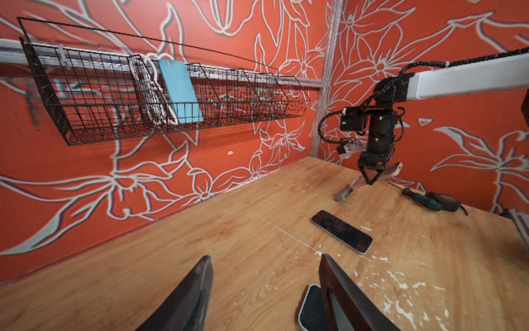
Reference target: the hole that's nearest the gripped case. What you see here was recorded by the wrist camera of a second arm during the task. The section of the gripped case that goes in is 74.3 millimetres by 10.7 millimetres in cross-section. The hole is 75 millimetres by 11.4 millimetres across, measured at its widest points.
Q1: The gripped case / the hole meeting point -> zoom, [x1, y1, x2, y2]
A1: [310, 120, 410, 220]
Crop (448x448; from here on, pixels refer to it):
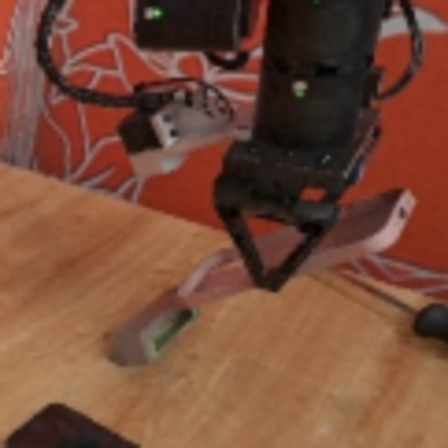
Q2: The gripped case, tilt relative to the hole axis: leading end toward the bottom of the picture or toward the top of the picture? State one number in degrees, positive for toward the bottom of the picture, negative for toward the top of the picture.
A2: 12
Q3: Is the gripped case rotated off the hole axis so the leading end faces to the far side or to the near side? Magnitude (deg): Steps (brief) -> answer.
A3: If it were straight, the gripped case would be seen about 67° from end-on
It's seen about 56° from end-on
Its back end leans 67 - 56 = 11° to the near side, so its leading end points to the far side
Answer: far side, 11°
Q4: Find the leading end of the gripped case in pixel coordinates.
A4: (191, 282)
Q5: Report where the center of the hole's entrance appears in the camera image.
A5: (174, 327)
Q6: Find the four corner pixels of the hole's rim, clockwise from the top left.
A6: (152, 338), (189, 304), (193, 317), (156, 352)
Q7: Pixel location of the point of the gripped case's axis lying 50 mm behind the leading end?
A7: (249, 263)
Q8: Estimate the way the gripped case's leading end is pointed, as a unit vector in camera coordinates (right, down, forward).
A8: [-0.41, 0.38, 0.83]
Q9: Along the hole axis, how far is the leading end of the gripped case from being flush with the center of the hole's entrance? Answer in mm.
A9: Hard to tell from this far: roughly 0 to 57 mm. A closer look would help.
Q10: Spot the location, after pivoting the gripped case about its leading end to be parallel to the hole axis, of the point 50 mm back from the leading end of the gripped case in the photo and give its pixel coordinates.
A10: (260, 276)
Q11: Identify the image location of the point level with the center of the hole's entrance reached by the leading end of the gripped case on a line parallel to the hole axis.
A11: (174, 284)
